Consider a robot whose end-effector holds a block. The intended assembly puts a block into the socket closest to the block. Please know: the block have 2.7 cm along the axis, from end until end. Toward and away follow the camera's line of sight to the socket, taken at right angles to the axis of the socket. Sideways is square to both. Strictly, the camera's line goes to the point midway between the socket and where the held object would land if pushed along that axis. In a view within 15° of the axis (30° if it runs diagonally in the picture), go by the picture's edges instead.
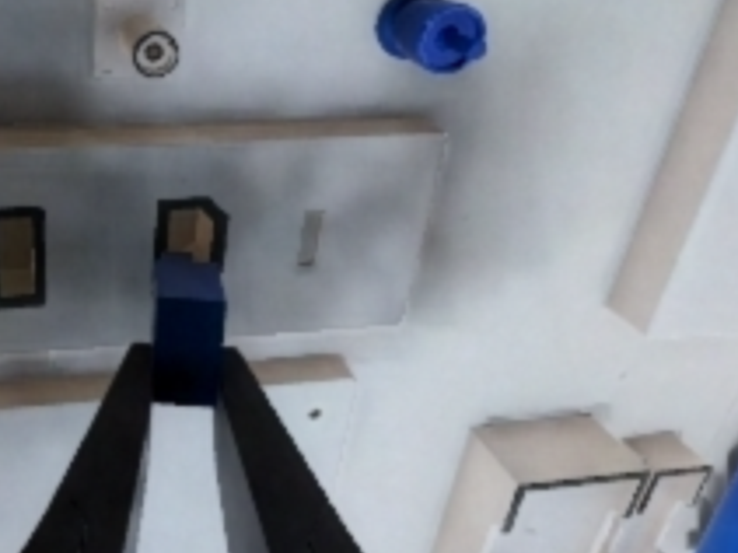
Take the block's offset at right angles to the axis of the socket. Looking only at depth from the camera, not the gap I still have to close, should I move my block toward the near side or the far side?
Toward the near side.

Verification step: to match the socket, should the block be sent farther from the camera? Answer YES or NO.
NO

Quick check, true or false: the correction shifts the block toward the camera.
True

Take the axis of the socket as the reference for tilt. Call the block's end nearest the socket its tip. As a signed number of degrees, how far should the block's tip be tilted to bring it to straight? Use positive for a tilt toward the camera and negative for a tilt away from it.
+14.5°

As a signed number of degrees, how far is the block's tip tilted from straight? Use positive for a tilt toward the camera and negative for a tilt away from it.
-14.5°

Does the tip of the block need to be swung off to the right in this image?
No.

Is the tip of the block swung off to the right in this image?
Yes.

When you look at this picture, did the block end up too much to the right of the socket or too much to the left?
left

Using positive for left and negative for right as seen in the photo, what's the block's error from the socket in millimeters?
+5.6 mm

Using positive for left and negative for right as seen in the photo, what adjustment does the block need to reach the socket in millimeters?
-5.6 mm
